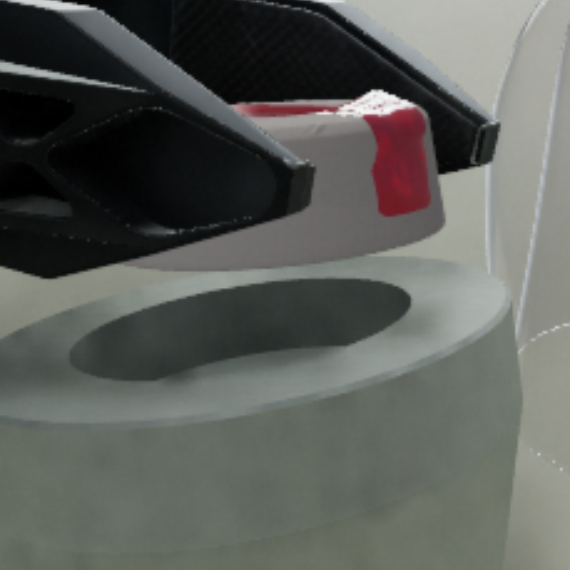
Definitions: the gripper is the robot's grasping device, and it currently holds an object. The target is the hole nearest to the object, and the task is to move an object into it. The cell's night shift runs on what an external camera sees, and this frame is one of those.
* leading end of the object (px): (278, 235)
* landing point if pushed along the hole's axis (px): (291, 320)
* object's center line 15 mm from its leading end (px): (267, 111)
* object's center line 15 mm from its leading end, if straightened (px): (260, 112)
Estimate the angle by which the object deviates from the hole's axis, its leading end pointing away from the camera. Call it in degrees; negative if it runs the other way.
-1
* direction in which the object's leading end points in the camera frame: [0.04, 0.98, 0.18]
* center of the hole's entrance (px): (244, 323)
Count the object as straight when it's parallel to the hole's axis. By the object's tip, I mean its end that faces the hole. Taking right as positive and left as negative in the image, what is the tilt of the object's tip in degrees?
-3°
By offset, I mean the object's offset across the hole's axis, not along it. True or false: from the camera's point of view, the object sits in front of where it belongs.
True
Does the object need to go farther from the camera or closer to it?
Farther from the camera, by 2.5 mm.
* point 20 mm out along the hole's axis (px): (219, 164)
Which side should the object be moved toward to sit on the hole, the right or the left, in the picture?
left
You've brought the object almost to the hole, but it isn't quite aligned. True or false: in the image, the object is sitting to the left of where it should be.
False
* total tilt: 4 degrees
